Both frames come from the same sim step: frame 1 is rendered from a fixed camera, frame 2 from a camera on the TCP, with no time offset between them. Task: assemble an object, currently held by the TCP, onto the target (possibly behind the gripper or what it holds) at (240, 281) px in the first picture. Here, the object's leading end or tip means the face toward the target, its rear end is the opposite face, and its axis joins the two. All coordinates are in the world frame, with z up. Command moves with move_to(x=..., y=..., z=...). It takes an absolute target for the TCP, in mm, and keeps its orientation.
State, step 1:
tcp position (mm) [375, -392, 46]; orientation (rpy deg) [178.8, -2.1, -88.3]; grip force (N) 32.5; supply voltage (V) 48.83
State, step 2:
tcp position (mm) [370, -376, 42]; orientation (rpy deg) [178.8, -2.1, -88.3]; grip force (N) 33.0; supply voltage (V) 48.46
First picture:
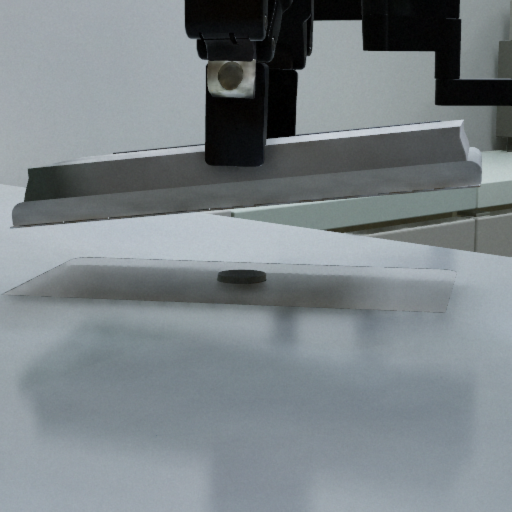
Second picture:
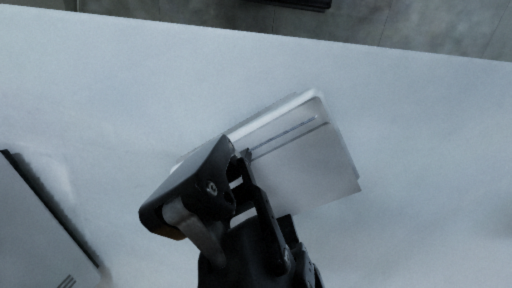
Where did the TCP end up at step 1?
[375, -392, 46]
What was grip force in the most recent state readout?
33.0 N
